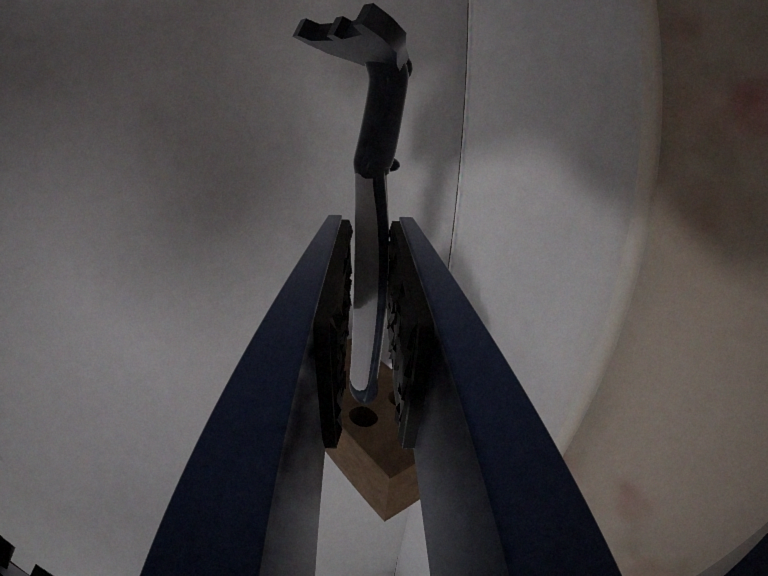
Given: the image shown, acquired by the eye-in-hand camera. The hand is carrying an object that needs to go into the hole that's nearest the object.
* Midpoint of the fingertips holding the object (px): (369,264)
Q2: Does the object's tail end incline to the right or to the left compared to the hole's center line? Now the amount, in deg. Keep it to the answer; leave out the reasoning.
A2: 0°
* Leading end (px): (363,395)
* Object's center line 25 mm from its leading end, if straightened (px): (364,337)
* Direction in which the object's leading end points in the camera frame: [-0.06, 0.79, 0.60]
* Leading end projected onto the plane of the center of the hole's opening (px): (363,416)
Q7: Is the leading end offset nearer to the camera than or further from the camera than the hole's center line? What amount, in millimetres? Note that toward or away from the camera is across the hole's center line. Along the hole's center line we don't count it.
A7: 0.0 mm
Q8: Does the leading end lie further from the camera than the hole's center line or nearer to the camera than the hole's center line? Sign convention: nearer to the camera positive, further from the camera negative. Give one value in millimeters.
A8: 0.0
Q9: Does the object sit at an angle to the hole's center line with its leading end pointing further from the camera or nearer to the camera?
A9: Further
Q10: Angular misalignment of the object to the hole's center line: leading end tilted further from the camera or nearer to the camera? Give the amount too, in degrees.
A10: 15° further
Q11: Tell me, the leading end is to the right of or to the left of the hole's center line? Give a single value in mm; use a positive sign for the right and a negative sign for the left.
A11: 0.0
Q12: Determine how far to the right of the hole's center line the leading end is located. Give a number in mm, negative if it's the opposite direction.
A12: 0.0
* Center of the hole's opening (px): (363,416)
